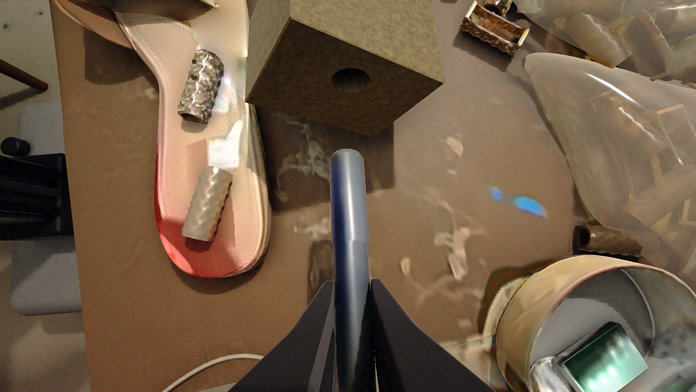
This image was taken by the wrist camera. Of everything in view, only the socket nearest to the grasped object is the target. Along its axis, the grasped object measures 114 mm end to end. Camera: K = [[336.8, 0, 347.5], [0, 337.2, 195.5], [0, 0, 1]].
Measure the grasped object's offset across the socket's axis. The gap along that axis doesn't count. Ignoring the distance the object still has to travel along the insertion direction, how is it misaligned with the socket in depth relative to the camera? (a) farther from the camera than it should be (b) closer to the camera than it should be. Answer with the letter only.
a

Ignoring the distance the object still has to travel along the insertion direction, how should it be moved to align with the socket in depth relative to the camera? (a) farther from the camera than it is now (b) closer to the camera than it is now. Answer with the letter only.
b

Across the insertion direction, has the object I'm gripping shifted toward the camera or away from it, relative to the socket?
It has shifted away from the camera.

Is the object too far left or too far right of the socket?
left
